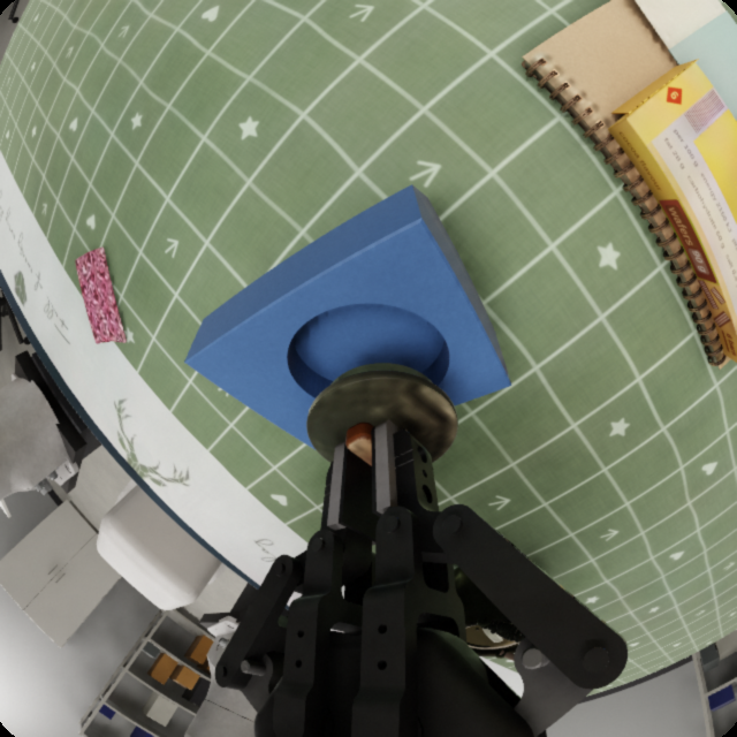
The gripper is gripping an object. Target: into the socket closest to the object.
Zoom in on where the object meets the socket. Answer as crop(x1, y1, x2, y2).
crop(190, 240, 520, 570)
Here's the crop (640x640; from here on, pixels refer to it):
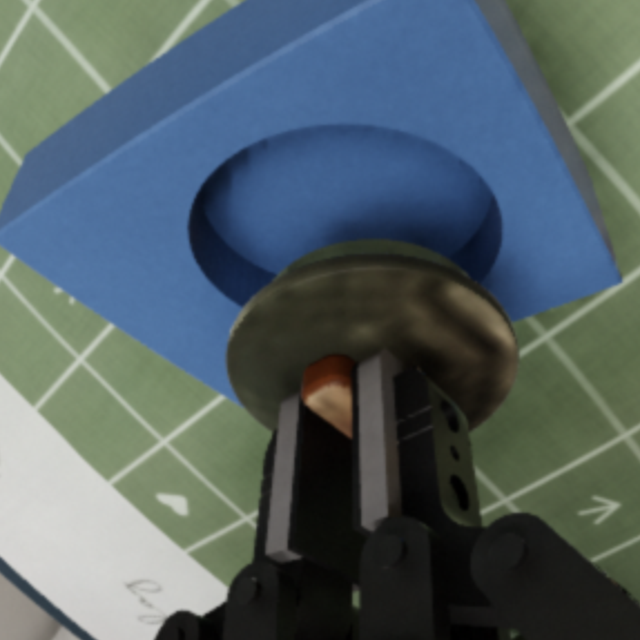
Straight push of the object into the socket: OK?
No. Tilt the object's rear end 11° away from the viewer, pivoting on its leading end. Shift the object 0.54 cm to the left and 1.83 cm toward the viewer. Then push it straight in.
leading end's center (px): (372, 327)
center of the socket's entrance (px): (345, 246)
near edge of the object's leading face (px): (373, 237)
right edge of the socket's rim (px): (501, 245)
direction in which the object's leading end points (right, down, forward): [0.02, -0.63, 0.78]
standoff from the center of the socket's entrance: 0.73 cm
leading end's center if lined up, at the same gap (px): (345, 275)
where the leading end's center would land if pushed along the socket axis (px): (371, 300)
